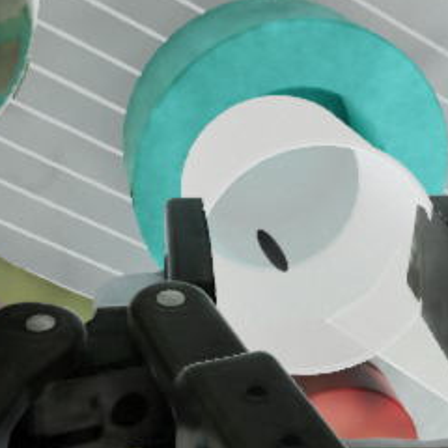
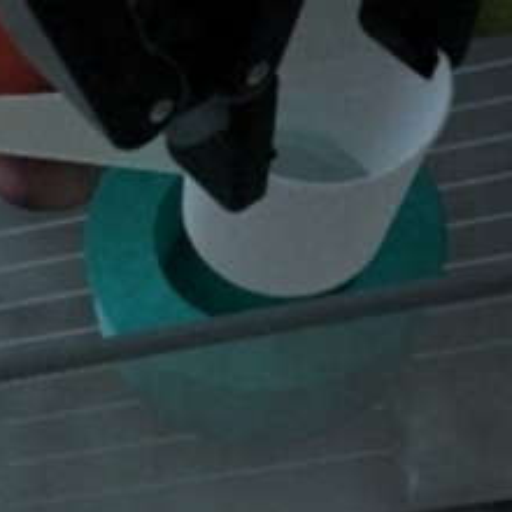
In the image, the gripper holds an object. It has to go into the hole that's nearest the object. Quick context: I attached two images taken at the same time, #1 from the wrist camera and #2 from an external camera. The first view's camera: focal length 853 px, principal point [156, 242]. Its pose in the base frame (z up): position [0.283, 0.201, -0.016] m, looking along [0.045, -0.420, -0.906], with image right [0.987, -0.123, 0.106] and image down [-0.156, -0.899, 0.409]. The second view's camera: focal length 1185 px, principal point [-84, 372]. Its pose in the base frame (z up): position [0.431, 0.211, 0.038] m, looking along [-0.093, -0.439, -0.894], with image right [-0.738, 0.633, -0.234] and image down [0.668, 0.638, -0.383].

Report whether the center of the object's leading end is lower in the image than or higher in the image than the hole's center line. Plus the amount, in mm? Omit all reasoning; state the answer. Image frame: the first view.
higher, 0.4 mm
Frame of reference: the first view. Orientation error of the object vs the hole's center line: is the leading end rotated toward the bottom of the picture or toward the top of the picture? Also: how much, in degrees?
down, 4°
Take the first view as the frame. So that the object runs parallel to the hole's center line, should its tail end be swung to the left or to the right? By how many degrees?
right, 4°
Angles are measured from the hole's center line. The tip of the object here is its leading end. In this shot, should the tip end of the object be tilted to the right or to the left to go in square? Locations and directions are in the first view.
It should be tilted to the left.
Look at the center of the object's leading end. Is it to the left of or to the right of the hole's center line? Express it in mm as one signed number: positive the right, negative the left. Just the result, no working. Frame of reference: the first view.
-6.1
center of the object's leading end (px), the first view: [271, 186]
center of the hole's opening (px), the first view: [293, 182]
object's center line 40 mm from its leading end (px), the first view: [304, 245]
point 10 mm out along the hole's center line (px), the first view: [304, 197]
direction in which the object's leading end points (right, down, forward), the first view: [-0.03, -0.35, 0.94]
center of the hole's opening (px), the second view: [259, 231]
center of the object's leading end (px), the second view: [282, 209]
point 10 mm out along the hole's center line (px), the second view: [260, 209]
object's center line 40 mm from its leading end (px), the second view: [312, 105]
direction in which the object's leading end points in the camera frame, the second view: [0.14, 0.38, 0.92]
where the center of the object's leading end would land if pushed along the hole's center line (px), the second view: [282, 217]
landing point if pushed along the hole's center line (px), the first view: [268, 181]
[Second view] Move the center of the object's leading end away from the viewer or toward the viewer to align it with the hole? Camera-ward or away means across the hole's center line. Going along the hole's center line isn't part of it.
toward
